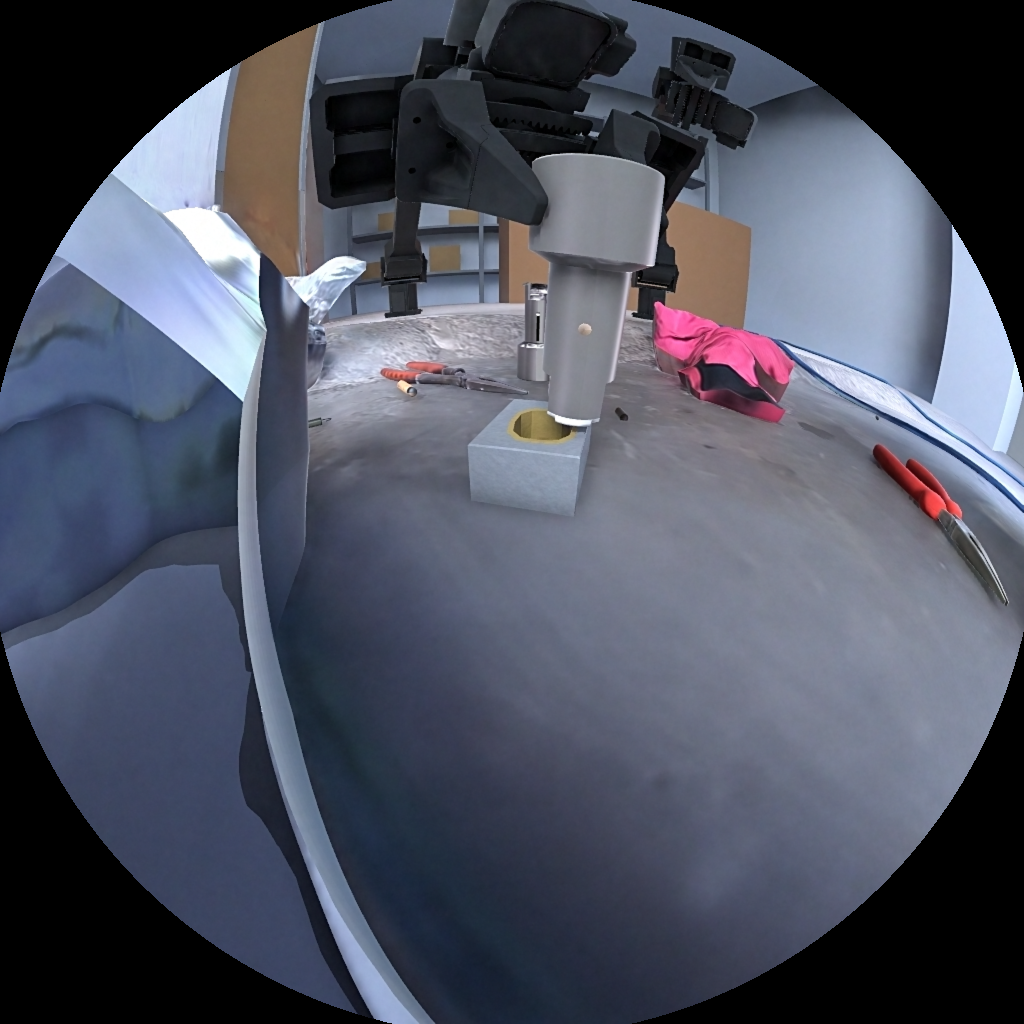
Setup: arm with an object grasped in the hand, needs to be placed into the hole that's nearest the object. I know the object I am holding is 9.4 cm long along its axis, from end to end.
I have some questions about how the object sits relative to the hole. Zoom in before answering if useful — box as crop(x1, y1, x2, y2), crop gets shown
crop(320, 90, 770, 540)
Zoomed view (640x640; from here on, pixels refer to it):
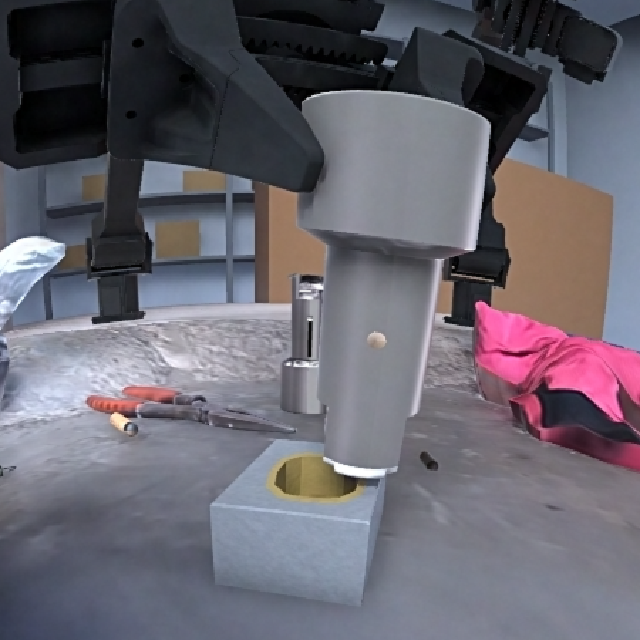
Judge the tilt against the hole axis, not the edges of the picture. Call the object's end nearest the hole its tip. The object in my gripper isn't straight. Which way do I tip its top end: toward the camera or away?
Away from the camera.
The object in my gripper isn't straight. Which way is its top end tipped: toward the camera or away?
Toward the camera.
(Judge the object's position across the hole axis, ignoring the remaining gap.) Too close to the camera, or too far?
Too far.
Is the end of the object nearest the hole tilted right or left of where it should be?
left
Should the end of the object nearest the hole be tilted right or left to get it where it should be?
right
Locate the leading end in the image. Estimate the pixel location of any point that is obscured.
(361,453)
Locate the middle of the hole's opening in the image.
(318,474)
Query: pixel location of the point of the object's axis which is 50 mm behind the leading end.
(381,279)
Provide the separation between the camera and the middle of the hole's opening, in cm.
14.6 cm
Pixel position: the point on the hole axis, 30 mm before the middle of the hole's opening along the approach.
(321,368)
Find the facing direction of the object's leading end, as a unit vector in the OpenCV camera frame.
[-0.03, 0.72, 0.69]
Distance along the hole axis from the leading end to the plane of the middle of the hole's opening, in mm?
5.3 mm
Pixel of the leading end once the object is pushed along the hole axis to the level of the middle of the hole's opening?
(359,470)
